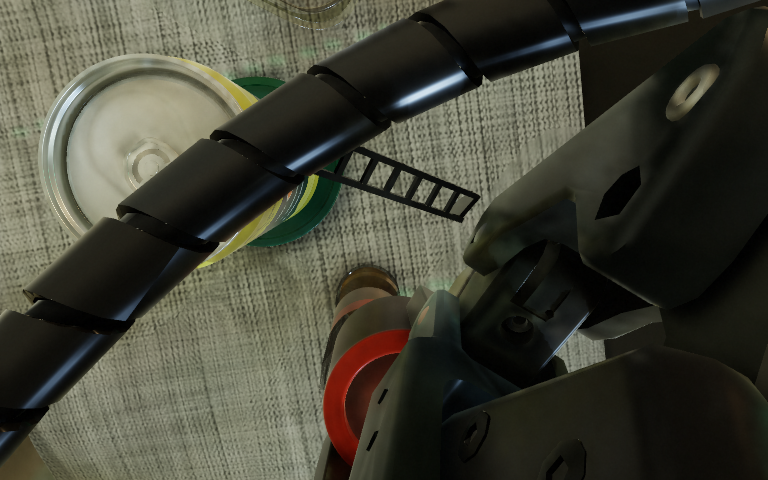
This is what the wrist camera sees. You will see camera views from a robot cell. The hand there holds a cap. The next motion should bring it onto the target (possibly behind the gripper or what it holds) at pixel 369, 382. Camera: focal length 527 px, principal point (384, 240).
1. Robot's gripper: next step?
Swing the cap's rear end 4 deg further from the camera, pivoting on its leading end. Move the cap 9 mm to the left and 12 mm further from the camera. Then slide it straight on.

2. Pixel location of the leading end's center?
(397, 358)

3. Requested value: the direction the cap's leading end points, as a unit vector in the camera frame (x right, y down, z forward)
[0.00, -0.07, 1.00]

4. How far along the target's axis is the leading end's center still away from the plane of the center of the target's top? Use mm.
13 mm
